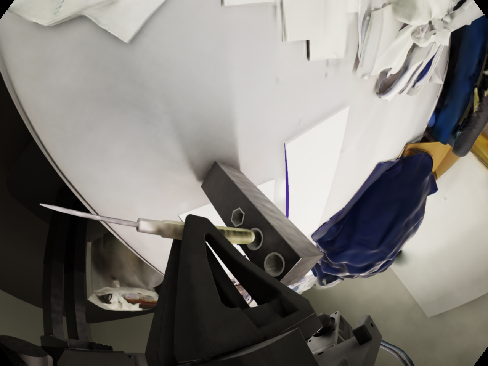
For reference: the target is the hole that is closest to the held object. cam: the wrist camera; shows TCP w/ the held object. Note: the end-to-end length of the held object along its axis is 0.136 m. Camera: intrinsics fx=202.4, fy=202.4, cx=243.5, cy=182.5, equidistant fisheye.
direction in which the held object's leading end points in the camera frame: [0.66, 0.24, 0.71]
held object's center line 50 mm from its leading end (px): (197, 232)
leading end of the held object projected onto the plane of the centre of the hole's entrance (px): (256, 237)
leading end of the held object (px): (251, 236)
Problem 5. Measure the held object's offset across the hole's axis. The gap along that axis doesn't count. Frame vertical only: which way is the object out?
Toward the top
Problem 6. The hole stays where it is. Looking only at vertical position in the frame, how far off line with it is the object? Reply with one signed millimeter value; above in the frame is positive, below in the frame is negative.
+1.6 mm
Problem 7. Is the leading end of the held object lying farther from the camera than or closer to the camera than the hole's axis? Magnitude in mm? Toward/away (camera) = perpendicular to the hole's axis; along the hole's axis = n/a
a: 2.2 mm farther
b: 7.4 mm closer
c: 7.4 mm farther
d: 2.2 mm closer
d
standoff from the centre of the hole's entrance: 5.7 mm
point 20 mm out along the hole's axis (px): (235, 237)
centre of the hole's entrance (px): (254, 239)
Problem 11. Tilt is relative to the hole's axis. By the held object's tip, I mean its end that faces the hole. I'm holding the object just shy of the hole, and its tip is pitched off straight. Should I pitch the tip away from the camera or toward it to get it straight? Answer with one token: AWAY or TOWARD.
TOWARD
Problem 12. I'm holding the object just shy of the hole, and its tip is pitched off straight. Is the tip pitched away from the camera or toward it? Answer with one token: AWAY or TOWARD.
AWAY
